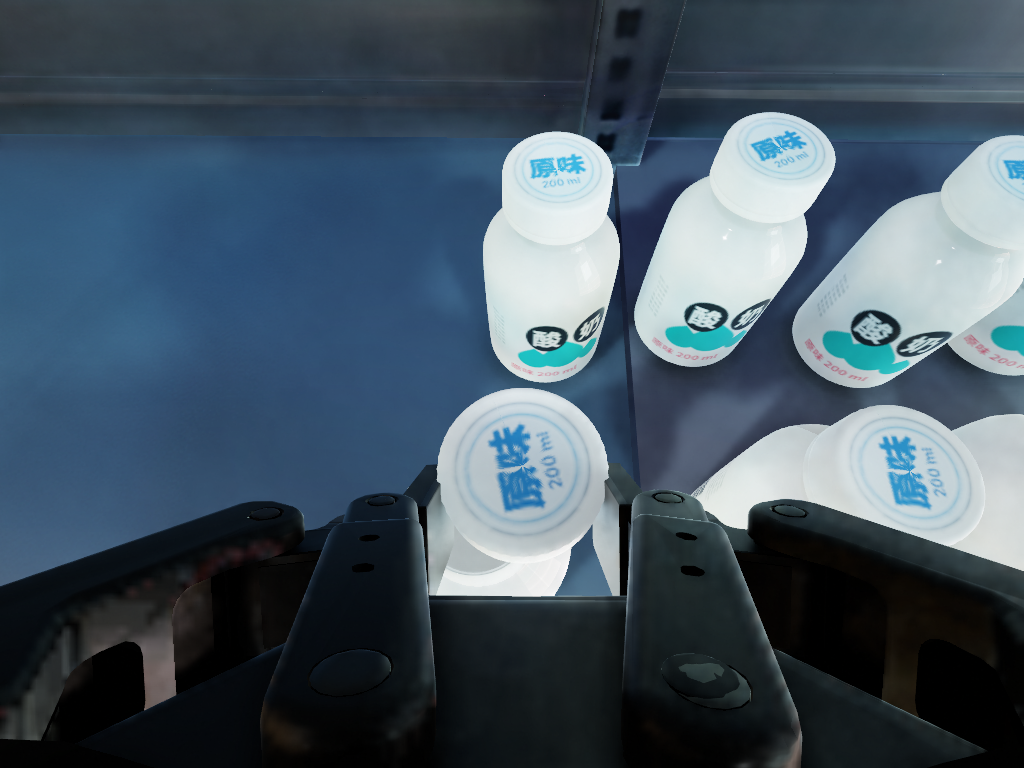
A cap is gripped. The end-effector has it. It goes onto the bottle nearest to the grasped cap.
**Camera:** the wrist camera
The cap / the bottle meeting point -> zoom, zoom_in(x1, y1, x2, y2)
zoom_in(380, 360, 730, 710)
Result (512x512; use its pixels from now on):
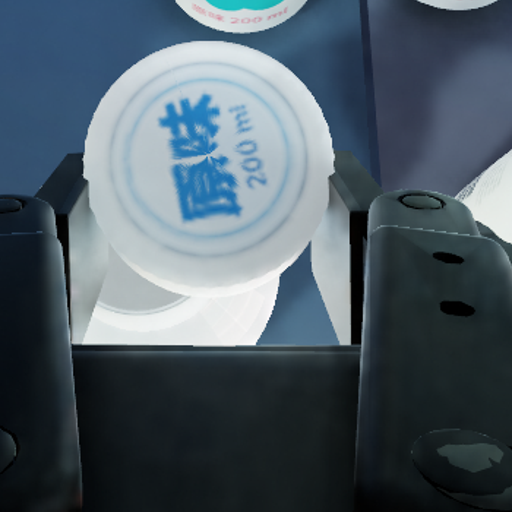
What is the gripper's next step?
Shift the cap 12.5 mm left and 6.3 mm down in the image. Then push it straight on.
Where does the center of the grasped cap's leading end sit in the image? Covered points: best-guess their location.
(208, 177)
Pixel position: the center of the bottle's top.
(139, 223)
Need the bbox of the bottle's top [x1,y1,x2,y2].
[48, 134, 231, 320]
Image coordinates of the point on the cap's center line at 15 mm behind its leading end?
(208, 157)
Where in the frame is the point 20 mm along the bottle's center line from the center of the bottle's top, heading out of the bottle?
(130, 200)
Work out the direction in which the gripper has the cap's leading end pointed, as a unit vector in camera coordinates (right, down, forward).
[0.02, 0.38, 0.93]
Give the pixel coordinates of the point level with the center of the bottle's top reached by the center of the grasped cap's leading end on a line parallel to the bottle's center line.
(208, 188)
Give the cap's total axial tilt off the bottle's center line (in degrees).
2°
